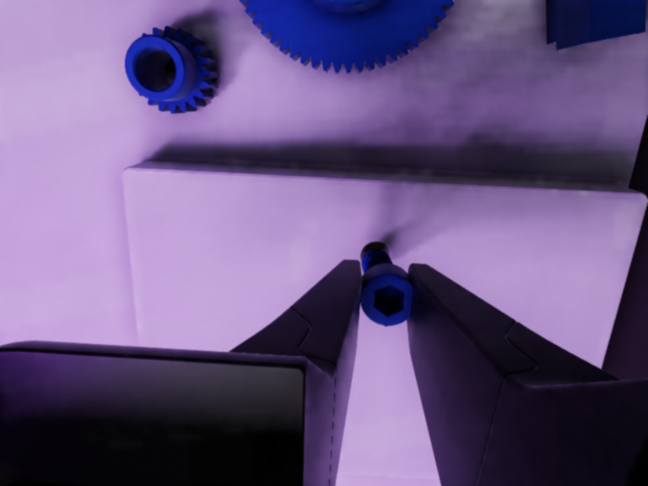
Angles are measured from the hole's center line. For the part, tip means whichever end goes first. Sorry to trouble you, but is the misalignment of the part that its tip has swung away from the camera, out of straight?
Yes
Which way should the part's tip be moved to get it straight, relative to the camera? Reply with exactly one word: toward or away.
toward
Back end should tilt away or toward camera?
away
